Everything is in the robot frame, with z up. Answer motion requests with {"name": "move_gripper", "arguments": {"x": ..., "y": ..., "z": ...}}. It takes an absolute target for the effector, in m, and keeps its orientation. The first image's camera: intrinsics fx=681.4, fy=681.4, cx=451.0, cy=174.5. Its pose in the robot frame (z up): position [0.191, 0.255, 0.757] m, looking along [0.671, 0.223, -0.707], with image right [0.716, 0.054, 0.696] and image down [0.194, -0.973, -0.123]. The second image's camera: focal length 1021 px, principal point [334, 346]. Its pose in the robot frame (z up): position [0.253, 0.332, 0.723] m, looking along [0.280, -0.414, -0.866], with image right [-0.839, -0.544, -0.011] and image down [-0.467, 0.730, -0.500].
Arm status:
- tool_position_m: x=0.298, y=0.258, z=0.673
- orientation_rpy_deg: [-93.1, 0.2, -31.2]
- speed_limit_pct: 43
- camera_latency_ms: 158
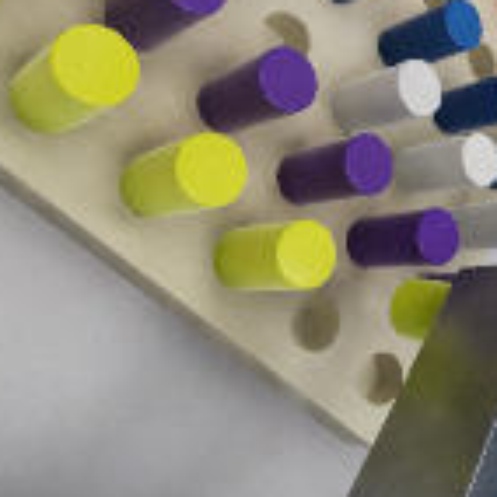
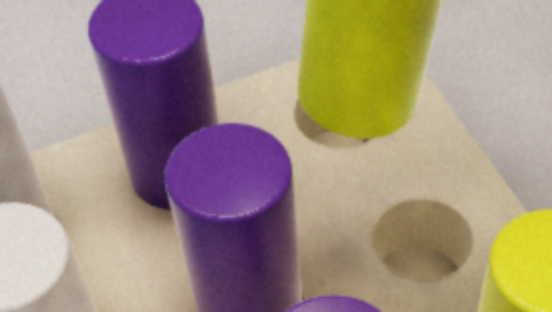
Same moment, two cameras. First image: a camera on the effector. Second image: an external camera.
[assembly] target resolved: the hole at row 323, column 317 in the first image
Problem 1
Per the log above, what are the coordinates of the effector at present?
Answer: x=0.298, y=0.258, z=0.673
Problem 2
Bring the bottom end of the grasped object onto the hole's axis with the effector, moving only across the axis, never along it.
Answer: {"name": "move_gripper", "arguments": {"x": 0.290, "y": 0.253, "z": 0.673}}
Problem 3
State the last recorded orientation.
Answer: [-93.1, 0.2, -31.2]
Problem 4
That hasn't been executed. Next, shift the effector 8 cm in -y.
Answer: {"name": "move_gripper", "arguments": {"x": 0.298, "y": 0.178, "z": 0.673}}
